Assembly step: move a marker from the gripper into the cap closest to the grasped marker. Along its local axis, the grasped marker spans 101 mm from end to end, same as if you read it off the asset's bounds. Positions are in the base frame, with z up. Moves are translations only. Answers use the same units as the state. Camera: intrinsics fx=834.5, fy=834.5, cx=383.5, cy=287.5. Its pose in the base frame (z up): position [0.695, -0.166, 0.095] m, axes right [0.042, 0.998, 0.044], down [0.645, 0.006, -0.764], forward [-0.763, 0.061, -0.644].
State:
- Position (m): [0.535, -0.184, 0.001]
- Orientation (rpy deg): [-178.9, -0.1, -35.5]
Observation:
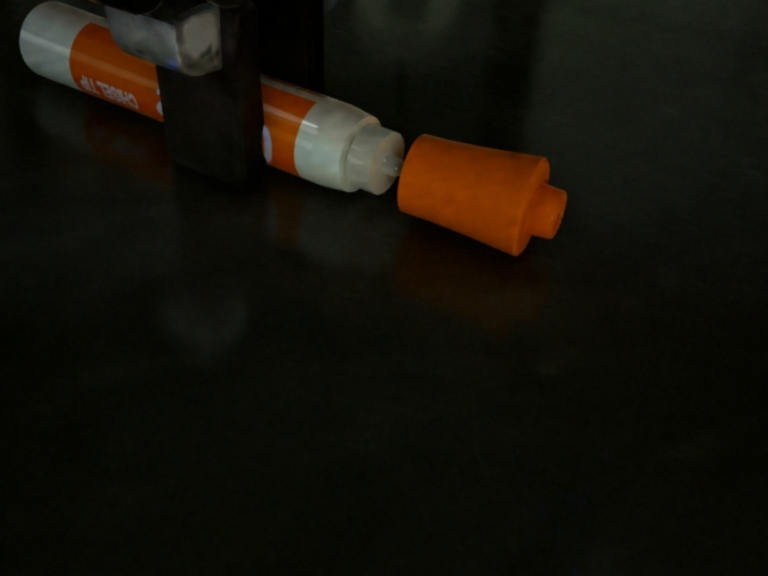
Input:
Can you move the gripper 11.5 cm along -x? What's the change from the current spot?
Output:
[-0.115, 0.000, 0.000]
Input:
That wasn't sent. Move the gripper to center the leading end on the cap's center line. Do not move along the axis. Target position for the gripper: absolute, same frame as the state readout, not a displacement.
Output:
[0.535, -0.184, 0.001]
